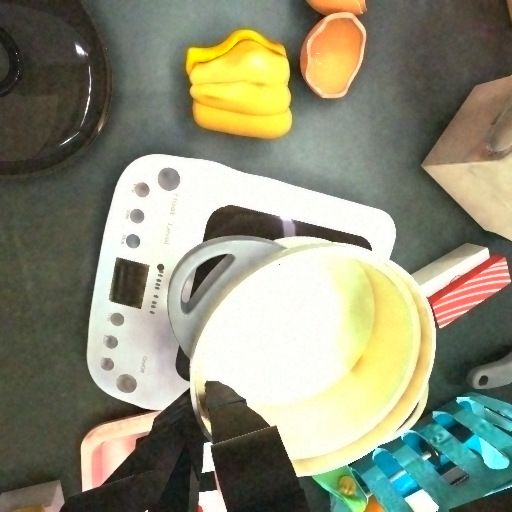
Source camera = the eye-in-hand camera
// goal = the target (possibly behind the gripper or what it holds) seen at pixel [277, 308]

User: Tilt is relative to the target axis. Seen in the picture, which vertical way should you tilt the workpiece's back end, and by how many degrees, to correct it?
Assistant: Up, 2°
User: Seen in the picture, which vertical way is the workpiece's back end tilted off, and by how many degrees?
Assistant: Down, 2°
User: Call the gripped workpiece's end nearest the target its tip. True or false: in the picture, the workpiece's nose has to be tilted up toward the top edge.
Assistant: False
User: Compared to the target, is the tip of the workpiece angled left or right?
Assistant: Right.
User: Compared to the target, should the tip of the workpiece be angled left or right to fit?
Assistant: Left.
